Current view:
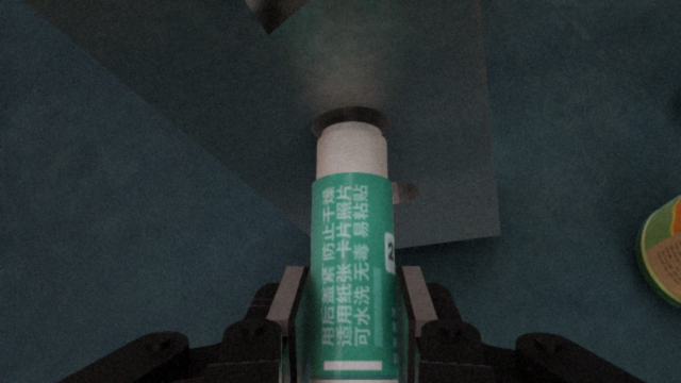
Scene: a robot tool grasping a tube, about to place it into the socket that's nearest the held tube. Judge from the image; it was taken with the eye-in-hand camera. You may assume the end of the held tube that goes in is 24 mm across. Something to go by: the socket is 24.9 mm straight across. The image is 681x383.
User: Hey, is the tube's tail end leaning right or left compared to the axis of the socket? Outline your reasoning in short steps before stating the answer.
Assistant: Leading end at (351, 134)
50 mm back along its center line: (353, 297)
If it were straight, that would be at (362, 295)
The difference has a component of 10.0 px left
At about 3.61 px/mm, that's 10.0 / 3.61 = 2.8 mm
Its tail end leans asin(2.8 / 50) = 3° that way, so its leading end points right
Answer: left
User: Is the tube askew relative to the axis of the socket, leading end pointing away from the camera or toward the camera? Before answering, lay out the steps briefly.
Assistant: Leading end at (351, 134)
50 mm back along its center line: (353, 297)
If it were straight, that would be at (362, 295)
The difference has a component of 2.3 px away from the camera
At about 0.72 px/mm, that's 2.3 / 0.72 = 3.2 mm
Its tail end leans asin(3.2 / 50) = 4° that way, so its leading end points toward the camera
Answer: toward
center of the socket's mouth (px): (350, 127)
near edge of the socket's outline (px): (349, 106)
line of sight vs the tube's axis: 65°
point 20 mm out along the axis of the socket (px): (354, 185)
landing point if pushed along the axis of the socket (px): (350, 123)
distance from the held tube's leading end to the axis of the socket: 2.4 mm
